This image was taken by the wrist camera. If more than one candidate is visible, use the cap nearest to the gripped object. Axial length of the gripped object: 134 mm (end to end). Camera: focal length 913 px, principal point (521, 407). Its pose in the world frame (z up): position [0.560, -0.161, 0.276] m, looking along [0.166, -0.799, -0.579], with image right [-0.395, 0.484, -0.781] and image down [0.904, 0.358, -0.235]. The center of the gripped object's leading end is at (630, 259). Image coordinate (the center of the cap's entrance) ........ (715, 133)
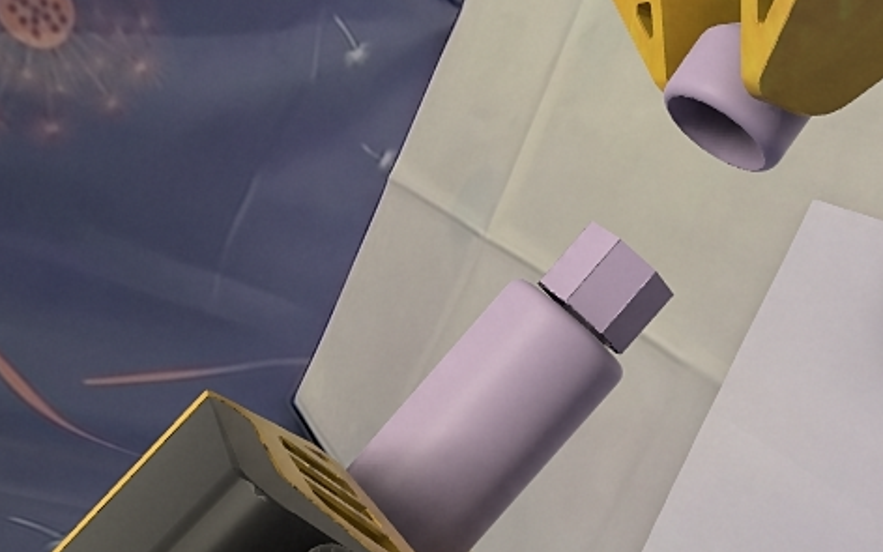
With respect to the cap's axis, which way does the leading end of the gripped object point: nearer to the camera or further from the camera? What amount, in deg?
Nearer, 1°
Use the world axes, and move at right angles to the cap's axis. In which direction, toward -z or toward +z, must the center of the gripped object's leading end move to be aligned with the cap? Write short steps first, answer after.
Move to the right ≈ -0.4 mm, along [0.20, 0.60, -0.77]
Move further from the camera ≈ 12.2 mm, along [0.15, -0.80, -0.58]
z: -0.4 × -0.77 + 12.2 × -0.58 = -6.8 mm
=> -z
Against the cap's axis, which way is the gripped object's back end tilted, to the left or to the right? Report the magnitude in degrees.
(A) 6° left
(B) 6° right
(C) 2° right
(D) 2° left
A
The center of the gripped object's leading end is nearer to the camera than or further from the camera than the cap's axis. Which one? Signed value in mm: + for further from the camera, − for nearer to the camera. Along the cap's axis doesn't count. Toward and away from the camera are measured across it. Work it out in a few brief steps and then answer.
Leading end at (630, 259), cap at (715, 133)
Gap along the axis ≈ 26.2 mm
Pushed straight in, it lands at (734, 111)
Its miss has a component of 29.6 px nearer to the camera
Scale that way ≈ 2.42 px/mm
Offset = 29.6 / 2.42 = 12.2 mm
=> -12.2
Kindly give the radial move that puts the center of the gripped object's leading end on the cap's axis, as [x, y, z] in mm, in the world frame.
[1.7, -10.0, -6.8]
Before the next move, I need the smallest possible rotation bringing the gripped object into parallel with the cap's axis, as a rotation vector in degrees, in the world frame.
[-1, 4, 5]
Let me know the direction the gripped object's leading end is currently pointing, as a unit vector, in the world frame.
[-0.94, 0.08, -0.32]
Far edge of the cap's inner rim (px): (704, 149)
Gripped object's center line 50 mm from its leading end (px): (403, 516)
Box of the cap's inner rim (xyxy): [667, 95, 765, 169]
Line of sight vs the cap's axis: 71°
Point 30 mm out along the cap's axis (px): (606, 289)
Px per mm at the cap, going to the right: 6.3
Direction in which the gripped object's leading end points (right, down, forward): [0.66, -0.75, -0.04]
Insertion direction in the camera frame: [0.58, -0.82, -0.02]
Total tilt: 6°
